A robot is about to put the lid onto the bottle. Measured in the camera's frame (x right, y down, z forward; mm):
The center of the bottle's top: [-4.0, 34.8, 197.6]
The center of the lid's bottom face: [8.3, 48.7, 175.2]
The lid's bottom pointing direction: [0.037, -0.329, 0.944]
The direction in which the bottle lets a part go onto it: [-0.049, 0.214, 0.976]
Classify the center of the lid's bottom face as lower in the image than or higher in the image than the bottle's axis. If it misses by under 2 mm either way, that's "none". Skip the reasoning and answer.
Lower
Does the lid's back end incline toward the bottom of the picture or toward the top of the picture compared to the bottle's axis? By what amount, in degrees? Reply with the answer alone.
Down, 32°
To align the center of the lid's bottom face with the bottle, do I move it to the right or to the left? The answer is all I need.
Left
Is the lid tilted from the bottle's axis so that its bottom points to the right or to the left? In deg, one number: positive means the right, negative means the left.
5
